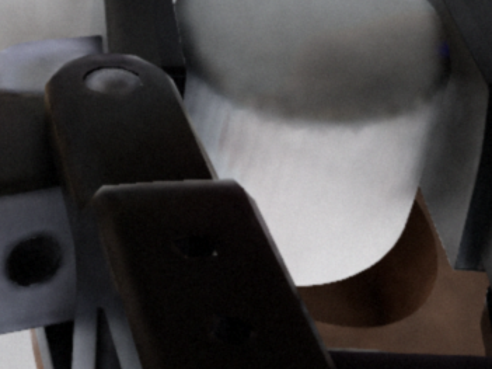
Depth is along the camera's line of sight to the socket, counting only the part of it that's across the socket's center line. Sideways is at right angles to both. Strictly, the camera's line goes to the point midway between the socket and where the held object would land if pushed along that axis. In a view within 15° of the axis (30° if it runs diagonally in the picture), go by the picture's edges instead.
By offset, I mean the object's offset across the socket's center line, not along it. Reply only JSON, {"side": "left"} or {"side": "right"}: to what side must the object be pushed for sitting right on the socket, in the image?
{"side": "right"}
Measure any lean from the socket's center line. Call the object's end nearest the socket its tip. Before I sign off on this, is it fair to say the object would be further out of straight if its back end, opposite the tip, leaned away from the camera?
No
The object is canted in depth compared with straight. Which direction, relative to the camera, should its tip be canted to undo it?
Toward the camera
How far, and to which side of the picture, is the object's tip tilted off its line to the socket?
12° to the right
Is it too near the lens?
Yes
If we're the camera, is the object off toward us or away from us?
toward us
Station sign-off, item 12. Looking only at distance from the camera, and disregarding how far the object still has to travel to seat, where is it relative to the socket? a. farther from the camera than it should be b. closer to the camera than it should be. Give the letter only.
b
